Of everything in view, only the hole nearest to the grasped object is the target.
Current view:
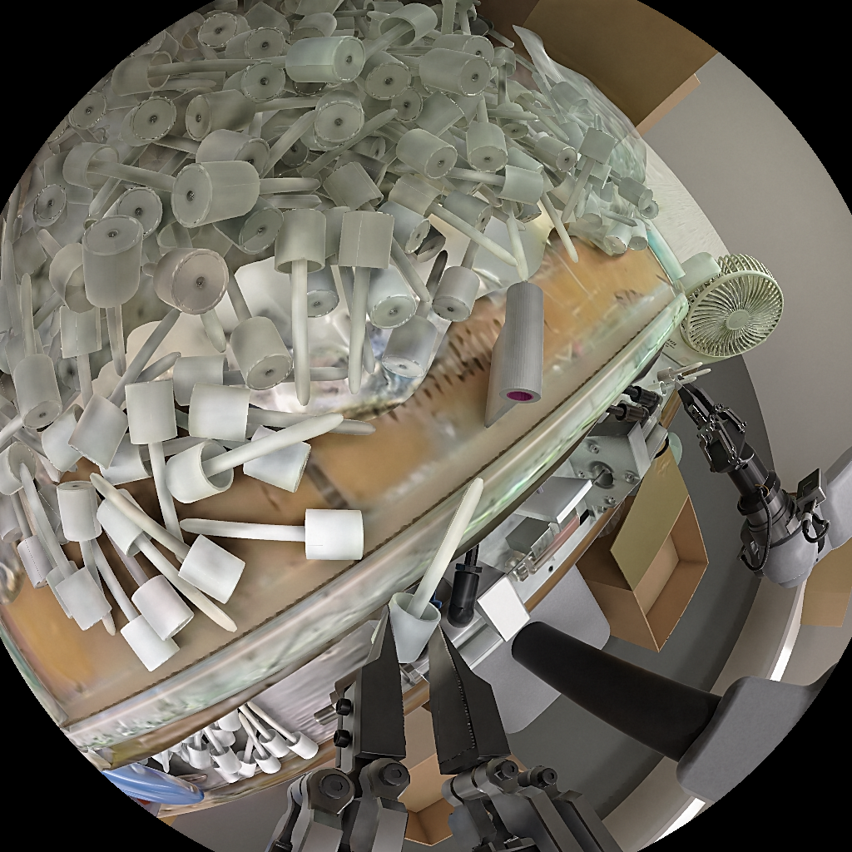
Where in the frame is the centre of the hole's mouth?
(520, 396)
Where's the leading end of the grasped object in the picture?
(480, 477)
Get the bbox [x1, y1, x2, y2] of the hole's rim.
[508, 391, 531, 400]
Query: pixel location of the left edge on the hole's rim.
(508, 395)
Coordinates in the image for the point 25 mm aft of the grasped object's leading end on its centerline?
(450, 542)
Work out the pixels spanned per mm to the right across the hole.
2.9
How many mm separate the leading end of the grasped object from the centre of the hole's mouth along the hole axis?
27.9 mm
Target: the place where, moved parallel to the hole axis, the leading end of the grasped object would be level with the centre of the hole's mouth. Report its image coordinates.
(490, 401)
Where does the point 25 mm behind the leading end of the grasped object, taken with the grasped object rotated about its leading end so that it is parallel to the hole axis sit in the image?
(469, 549)
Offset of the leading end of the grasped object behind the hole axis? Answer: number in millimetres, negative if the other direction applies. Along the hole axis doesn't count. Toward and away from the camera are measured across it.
8.3
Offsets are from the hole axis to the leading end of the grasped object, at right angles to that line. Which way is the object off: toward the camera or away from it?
Away from the camera, 8.3 mm.
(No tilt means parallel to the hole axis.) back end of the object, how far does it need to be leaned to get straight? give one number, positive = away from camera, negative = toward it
-5°
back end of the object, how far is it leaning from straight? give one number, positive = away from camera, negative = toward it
+5°
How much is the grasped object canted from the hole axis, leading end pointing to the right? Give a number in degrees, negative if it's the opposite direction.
17
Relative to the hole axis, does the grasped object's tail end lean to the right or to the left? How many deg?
left, 17°
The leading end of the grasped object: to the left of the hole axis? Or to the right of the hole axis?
left
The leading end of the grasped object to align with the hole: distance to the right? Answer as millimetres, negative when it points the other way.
10.3
